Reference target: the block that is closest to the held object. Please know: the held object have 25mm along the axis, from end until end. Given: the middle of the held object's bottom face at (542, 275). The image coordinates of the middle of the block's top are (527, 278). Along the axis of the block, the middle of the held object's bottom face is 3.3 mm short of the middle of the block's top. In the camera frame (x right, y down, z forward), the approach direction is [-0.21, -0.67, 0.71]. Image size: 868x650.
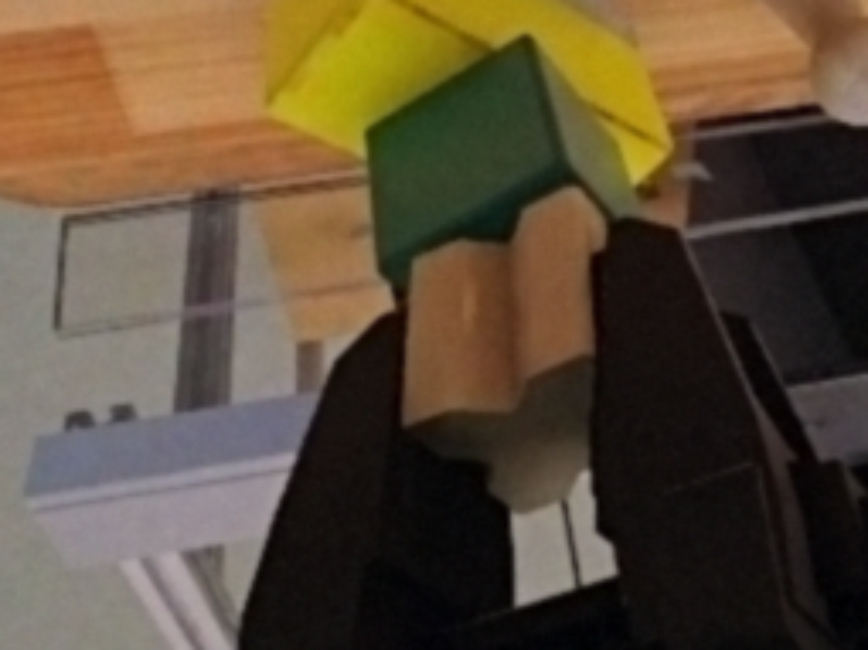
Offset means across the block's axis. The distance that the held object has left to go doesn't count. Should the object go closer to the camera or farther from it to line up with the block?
Farther
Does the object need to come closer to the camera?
No.
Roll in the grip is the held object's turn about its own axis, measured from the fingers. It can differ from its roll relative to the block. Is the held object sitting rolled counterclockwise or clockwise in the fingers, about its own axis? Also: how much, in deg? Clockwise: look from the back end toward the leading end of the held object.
Counterclockwise, 0.4 degrees
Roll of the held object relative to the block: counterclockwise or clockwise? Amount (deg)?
Counterclockwise, 1.3 degrees
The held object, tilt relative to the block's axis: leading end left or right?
Right
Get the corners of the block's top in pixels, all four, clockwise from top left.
(372, 275), (567, 165), (668, 281), (493, 373)
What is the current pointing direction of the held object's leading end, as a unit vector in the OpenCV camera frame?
[-0.06, -0.69, 0.72]
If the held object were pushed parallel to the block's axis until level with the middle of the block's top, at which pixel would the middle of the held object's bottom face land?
(538, 256)
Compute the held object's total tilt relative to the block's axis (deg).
8.3 degrees
